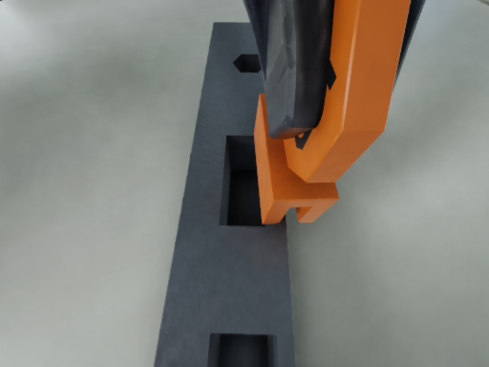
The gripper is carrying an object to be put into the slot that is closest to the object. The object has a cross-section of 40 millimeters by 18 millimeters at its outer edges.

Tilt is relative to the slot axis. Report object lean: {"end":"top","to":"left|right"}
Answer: {"end":"top","to":"right"}
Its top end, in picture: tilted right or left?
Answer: right
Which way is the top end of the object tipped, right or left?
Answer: It's tipped right.
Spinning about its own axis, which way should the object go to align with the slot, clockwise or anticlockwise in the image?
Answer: It should go clockwise.
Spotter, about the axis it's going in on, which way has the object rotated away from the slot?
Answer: Counterclockwise
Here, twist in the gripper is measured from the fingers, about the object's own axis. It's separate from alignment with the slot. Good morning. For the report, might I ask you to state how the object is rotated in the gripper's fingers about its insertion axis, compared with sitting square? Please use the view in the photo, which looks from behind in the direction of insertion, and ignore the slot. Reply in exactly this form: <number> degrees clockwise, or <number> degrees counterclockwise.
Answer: 2.6 degrees counterclockwise
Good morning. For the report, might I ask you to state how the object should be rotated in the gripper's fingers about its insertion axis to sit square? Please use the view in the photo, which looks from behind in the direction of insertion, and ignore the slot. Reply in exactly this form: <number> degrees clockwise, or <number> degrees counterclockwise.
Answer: 2.6 degrees clockwise
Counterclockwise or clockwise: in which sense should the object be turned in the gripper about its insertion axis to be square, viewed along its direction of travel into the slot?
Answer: Clockwise
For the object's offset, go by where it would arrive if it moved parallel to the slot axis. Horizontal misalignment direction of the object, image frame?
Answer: right
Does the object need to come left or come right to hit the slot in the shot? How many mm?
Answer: Left, 12.8 mm
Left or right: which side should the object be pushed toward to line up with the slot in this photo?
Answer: left
